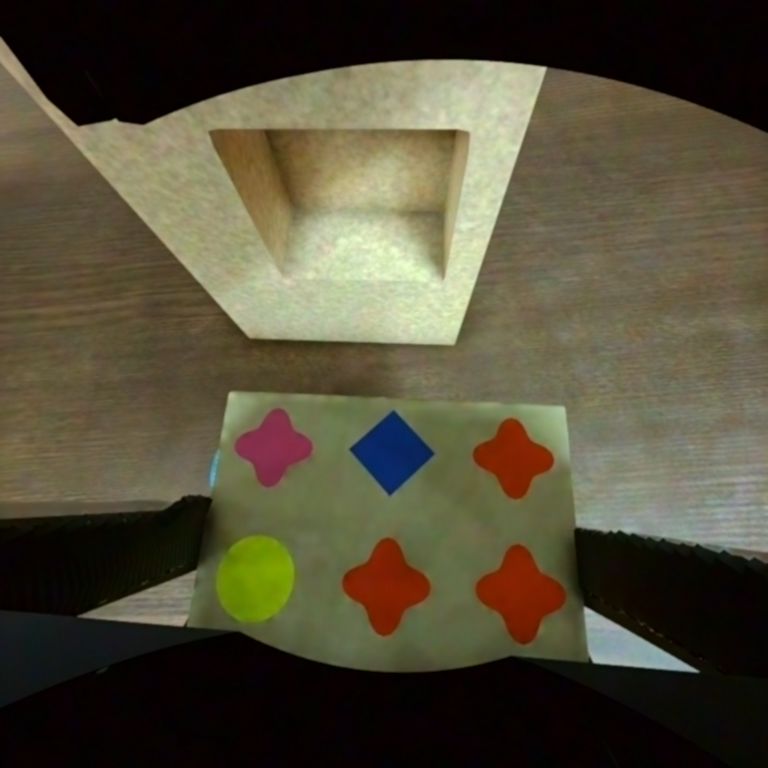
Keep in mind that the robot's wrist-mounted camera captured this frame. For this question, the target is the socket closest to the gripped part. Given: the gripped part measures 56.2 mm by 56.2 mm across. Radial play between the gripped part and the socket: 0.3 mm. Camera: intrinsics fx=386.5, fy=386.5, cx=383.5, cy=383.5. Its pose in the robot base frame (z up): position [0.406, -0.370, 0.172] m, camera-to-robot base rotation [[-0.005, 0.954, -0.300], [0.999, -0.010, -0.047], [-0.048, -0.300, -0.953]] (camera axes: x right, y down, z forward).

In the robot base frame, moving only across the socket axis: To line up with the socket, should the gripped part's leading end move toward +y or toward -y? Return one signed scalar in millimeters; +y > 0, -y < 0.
-14
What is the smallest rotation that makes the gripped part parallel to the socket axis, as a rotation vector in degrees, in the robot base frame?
[0, 0, 0]
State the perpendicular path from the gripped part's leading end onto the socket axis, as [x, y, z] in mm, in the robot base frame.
[-0.7, -14.3, -0.5]
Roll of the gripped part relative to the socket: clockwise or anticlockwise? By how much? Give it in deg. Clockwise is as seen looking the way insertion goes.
1 degree clockwise
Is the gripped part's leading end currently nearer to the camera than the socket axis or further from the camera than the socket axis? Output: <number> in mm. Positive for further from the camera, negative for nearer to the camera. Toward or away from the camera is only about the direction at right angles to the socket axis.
-2
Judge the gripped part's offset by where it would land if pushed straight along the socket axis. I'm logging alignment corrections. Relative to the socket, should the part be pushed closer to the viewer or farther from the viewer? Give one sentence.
It should be pushed farther from the viewer.
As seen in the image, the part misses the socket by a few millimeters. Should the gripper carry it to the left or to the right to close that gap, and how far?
To the left, 14 mm
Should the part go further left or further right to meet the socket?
left
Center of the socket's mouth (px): (352, 223)
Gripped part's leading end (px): (394, 427)
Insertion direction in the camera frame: [0.05, -0.95, 0.30]
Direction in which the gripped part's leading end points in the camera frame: [0.06, -0.95, 0.31]
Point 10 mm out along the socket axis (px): (349, 254)
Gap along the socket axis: 57 mm
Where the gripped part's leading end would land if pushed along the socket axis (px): (404, 222)
